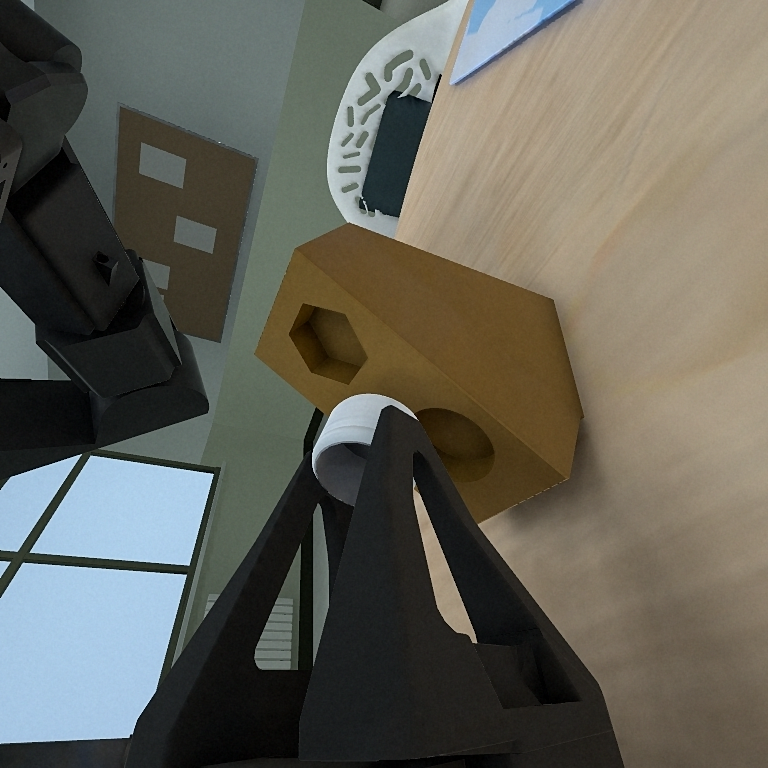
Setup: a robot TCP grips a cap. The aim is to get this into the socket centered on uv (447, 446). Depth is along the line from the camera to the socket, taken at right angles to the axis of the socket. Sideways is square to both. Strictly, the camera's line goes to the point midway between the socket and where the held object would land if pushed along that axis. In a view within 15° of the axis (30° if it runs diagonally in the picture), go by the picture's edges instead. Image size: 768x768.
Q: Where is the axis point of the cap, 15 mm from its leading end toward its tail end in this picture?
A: (366, 461)

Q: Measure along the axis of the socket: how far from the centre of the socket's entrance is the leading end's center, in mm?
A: 16.0 mm

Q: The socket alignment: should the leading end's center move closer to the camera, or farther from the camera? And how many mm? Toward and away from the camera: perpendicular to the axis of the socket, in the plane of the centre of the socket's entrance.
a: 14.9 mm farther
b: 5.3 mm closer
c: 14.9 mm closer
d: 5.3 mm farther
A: d

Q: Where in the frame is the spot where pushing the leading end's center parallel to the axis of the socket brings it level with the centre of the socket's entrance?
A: (397, 402)

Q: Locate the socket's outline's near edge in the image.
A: (468, 418)

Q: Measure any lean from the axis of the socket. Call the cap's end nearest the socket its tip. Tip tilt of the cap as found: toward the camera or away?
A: As found, the tip is tilted 6.4° away from the camera.

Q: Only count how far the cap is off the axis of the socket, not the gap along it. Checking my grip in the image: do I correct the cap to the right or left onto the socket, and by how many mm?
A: Right, 23.9 mm

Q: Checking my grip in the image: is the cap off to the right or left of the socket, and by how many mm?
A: Left, 23.9 mm

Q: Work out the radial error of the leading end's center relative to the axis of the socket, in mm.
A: 24.5
